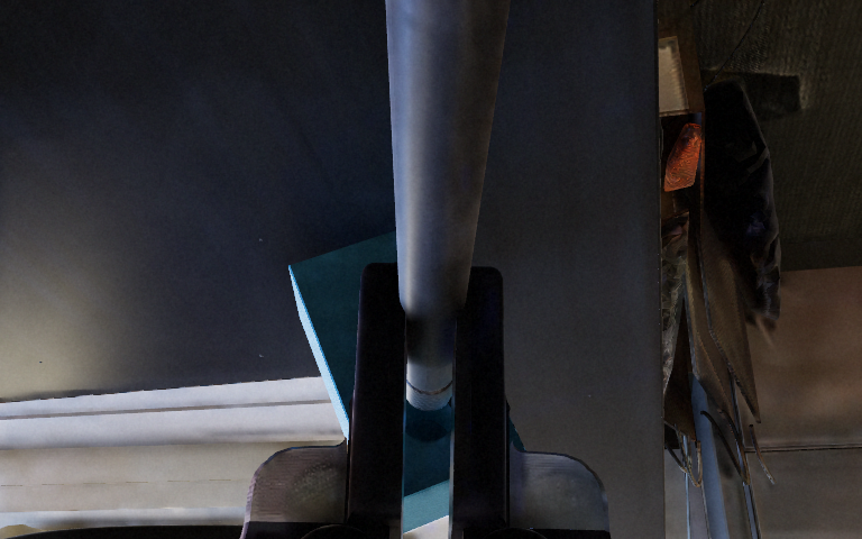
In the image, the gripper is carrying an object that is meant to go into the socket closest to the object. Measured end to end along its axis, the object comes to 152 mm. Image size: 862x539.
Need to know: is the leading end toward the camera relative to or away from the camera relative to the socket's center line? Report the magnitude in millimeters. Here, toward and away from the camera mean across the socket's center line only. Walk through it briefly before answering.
Leading end at [427, 389], socket at [426, 416]
Gap along the axis ≈ 5.9 mm
Pushed straight in, it lands at [427, 401]
Its miss has a component of 15.0 px away from the camera
Scale that way ≈ 4.88 px/mm
Offset = 15.0 / 4.88 = 3.1 mm
So: away, 3.1 mm
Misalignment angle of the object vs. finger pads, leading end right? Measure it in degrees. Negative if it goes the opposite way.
0
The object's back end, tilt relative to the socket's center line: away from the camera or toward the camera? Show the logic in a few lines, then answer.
If it were straight, the object would be seen about 23° from end-on
It's seen about 14° from end-on
Its back end leans 23 - 14 = 9° toward the camera, so its leading end points away from the camera
So: toward
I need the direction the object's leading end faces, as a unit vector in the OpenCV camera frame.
[-0.02, 0.37, 0.93]
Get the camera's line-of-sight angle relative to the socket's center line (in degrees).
21°
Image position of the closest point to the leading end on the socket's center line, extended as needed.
[426, 405]
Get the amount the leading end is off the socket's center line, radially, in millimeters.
3.1 mm
